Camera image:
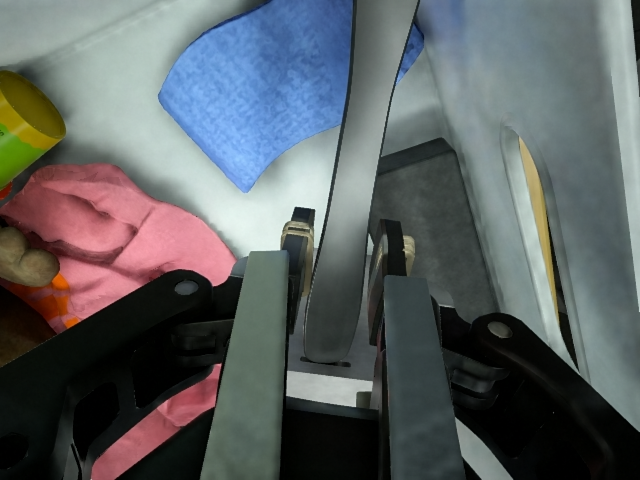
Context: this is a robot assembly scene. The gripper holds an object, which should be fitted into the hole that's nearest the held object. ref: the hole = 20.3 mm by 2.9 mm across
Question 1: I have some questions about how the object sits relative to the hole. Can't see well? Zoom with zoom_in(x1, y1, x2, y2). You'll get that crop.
zoom_in(230, 200, 420, 390)
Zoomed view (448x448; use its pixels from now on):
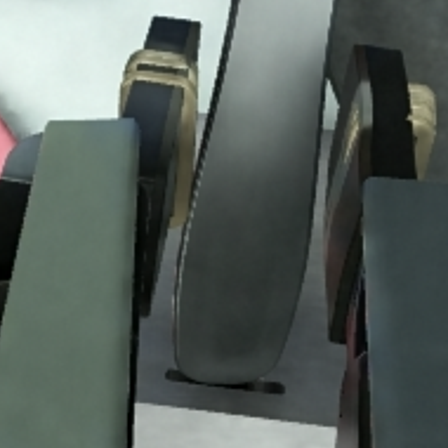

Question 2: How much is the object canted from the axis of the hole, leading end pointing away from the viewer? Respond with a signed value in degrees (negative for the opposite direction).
1

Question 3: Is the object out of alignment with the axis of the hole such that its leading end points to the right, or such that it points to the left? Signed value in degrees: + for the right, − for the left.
0

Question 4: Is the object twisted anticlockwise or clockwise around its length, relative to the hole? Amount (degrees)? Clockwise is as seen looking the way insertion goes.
Anticlockwise, 9°

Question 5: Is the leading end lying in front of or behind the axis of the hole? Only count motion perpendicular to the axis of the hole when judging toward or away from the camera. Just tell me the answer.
In front

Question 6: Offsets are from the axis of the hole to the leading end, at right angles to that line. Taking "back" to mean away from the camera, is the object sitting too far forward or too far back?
too far forward

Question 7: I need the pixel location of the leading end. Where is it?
(222, 381)

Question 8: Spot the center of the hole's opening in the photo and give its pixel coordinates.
(225, 381)

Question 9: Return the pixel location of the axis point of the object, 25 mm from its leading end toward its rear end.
(243, 260)

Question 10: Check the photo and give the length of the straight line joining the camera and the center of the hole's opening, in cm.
18.5 cm

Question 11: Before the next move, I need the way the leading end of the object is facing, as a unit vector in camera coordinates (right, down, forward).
[-0.12, 0.88, 0.46]

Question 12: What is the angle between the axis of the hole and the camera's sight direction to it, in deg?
48°

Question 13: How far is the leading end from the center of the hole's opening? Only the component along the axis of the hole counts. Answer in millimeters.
1.4 mm

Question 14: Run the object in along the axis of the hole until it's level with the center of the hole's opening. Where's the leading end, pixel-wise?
(221, 387)

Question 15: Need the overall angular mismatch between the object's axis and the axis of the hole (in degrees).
1°
